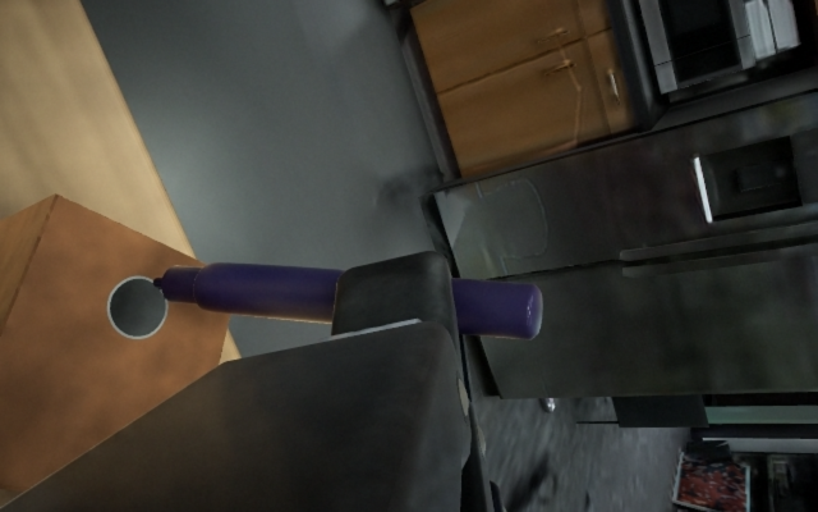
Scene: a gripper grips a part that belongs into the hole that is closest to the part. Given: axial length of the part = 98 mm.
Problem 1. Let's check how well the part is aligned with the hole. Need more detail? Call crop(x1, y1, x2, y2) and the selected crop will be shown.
crop(20, 130, 300, 410)
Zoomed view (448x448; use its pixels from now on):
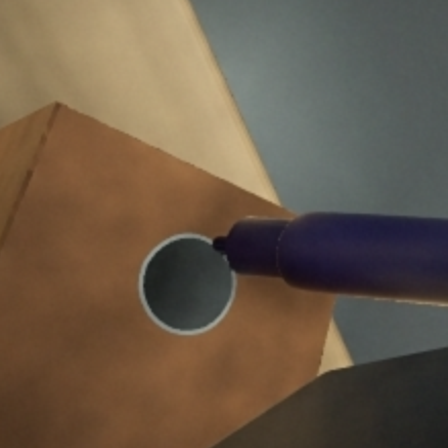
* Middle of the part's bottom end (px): (214, 243)
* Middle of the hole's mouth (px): (189, 283)
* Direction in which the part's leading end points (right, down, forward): [-0.90, -0.04, 0.42]
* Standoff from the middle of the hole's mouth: 2 mm
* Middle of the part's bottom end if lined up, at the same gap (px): (198, 281)
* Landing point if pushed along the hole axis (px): (206, 245)
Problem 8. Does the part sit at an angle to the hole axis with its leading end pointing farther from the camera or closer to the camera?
Closer
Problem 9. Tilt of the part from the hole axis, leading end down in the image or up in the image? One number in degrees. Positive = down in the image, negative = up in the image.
-14
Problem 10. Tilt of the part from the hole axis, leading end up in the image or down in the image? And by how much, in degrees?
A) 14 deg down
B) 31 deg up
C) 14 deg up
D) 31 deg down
C
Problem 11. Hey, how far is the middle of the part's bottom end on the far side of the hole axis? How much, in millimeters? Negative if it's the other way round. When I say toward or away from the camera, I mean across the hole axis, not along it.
+4
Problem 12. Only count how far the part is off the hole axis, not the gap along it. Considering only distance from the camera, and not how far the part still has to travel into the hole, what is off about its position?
It is too far from the camera
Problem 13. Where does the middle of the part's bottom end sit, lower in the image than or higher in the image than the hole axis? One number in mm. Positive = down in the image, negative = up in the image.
-5
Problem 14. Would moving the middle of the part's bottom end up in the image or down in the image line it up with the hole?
Down
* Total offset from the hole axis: 7 mm
